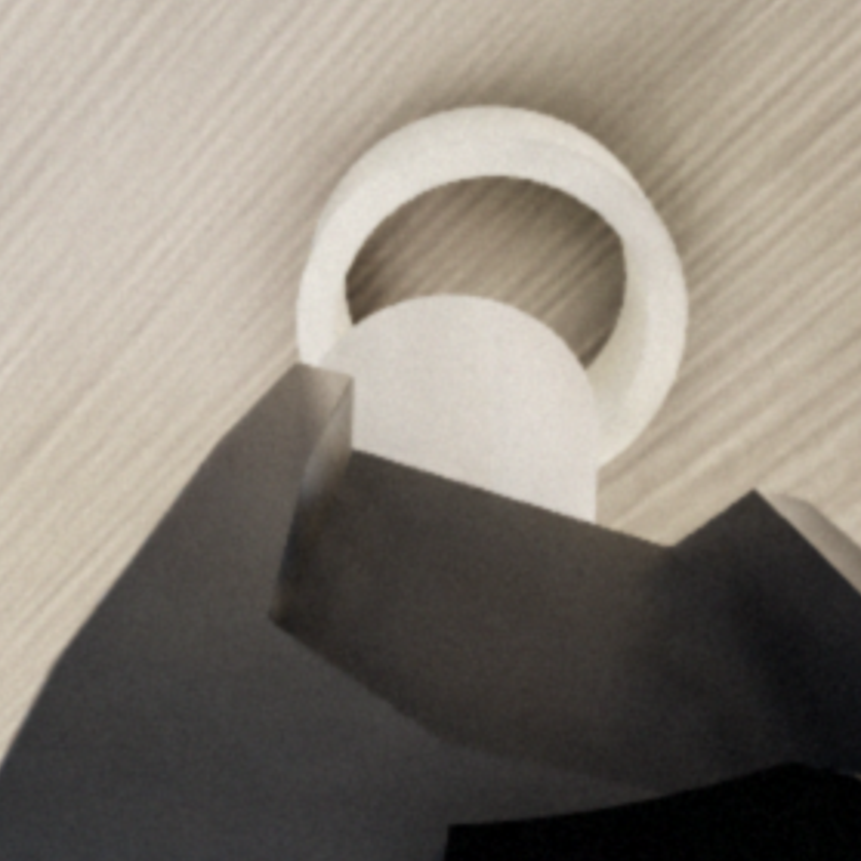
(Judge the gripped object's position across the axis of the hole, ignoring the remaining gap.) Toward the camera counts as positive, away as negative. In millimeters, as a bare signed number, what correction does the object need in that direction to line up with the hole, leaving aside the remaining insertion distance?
-3
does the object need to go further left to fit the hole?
no
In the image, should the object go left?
No
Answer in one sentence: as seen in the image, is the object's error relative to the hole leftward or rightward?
Its error is leftward.
